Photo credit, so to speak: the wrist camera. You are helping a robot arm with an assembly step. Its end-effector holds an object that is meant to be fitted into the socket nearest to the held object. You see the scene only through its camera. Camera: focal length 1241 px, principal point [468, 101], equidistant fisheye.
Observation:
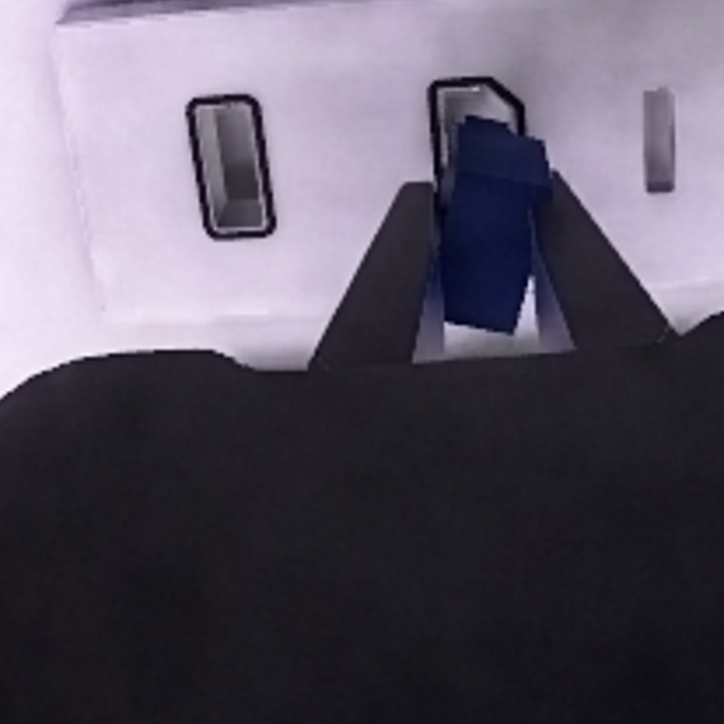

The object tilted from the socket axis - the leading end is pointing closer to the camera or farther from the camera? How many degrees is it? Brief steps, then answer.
Leading end at [479, 172]
20 mm back along its center line: [484, 233]
If it were straight, that would be at [486, 230]
The difference has a component of 2.4 px farther from the camera
At about 7.07 px/mm, that's 2.4 / 7.07 = 0.3 mm
Its back end leans asin(0.3 / 20) = 1° that way, so its leading end points closer to the camera
Answer: Closer, 1°
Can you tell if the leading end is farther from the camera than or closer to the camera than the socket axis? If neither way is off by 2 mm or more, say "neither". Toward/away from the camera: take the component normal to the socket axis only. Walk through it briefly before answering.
Leading end at [479, 172], socket at [479, 149]
Gap along the axis ≈ 6.8 mm
Pushed straight in, it lands at [477, 155]
Its miss has a component of 5.8 px farther from the camera
Scale that way ≈ 6.3 px/mm
Offset = 5.8 / 6.3 = 0.9 mm
Answer: neither
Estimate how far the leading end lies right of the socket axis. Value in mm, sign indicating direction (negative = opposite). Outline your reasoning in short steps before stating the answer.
Leading end at [479, 172], socket at [479, 149]
Gap along the axis ≈ 6.8 mm
Pushed straight in, it lands at [477, 155]
Its miss has a component of 2.7 px left
Scale that way ≈ 6.76 px/mm
Offset = 2.7 / 6.76 = 0.4 mm
Answer: -0.4
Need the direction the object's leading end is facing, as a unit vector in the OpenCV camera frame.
[-0.02, -0.34, 0.94]
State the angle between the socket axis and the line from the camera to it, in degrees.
21°
